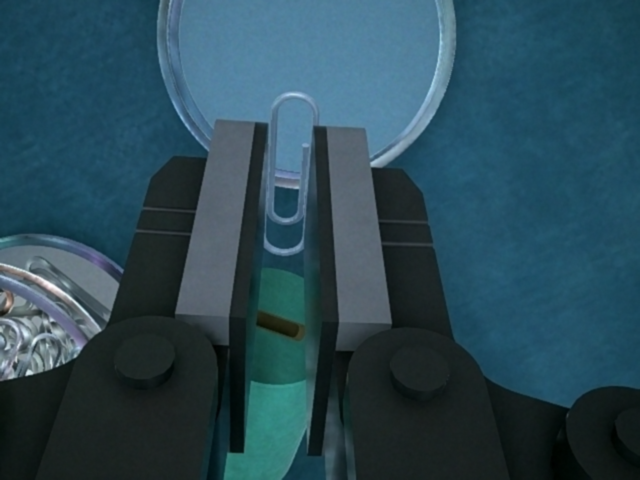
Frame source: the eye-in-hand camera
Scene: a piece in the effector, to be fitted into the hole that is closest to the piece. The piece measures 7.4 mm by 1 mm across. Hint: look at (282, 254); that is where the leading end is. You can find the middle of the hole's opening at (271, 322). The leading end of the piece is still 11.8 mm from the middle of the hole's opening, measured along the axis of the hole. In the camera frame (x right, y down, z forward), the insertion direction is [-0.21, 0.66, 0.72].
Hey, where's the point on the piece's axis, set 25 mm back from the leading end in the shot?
(291, 111)
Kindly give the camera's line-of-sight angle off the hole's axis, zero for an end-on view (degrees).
36.9°
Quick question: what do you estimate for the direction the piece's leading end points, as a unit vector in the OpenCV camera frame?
[-0.07, 0.75, 0.65]
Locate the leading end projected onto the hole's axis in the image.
(284, 276)
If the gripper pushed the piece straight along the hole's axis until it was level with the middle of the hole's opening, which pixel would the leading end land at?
(270, 301)
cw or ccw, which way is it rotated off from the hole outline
ccw
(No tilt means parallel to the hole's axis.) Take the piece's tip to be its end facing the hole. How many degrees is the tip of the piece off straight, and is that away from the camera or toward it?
5.2°, toward the camera
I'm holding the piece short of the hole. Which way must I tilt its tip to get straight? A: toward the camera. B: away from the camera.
B
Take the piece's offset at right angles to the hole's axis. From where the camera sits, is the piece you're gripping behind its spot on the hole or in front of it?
Behind
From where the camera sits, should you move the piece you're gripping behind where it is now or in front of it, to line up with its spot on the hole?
In front
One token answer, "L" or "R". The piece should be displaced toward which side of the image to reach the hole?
R
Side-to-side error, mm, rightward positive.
-1 mm
